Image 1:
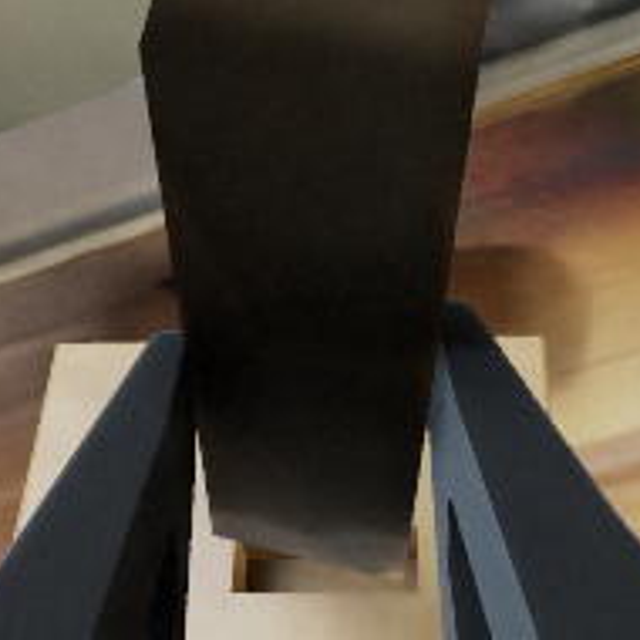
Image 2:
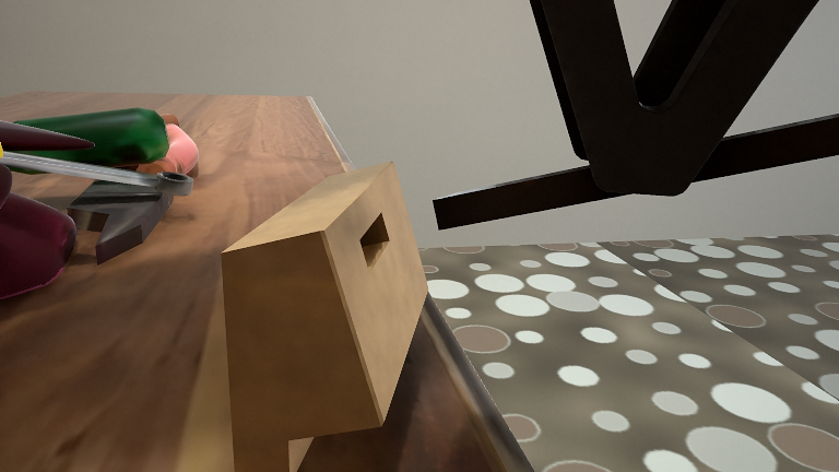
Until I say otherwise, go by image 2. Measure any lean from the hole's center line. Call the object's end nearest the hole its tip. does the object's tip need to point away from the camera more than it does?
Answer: no
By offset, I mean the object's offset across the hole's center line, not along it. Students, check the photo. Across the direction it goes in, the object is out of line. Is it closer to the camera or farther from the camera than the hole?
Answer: Closer
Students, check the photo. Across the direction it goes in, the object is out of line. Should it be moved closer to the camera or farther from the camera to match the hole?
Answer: Farther
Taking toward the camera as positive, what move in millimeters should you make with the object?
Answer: -1 mm
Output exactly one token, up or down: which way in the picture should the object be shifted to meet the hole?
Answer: down
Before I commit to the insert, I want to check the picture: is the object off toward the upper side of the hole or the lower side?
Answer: It's off toward the upper side in the picture.
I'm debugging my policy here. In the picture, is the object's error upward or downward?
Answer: Upward
